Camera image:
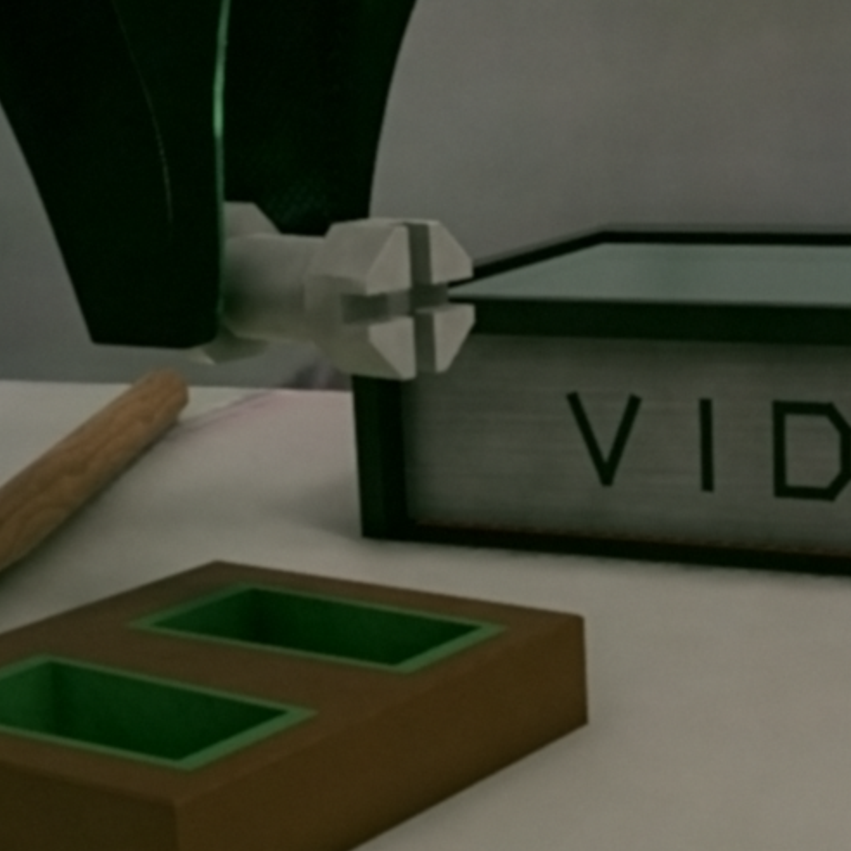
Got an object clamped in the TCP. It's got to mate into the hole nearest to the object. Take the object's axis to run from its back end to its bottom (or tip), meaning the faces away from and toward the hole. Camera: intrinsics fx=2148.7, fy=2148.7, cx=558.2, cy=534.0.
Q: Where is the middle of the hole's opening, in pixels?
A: (316, 625)

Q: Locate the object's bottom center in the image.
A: (312, 368)

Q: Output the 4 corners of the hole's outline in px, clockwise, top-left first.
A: (147, 625), (251, 587), (487, 624), (389, 668)

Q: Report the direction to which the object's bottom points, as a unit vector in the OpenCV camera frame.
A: [0.04, 0.97, 0.25]

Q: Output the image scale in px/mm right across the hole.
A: 6.8

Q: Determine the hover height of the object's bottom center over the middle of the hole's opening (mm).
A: 39.6 mm

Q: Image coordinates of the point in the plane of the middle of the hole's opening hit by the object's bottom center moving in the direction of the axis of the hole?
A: (331, 638)

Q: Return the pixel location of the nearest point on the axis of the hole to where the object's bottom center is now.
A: (297, 360)

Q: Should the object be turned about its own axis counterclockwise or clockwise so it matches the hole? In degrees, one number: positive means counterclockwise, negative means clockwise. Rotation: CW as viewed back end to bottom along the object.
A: 7

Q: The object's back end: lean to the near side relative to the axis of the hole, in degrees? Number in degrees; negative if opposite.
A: 0

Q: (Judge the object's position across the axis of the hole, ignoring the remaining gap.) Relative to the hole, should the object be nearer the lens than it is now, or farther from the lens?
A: Farther

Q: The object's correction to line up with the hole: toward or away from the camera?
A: Away

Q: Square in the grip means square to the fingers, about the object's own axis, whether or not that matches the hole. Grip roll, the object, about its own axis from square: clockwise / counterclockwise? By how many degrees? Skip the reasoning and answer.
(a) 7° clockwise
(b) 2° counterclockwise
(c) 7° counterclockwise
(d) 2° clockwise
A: a
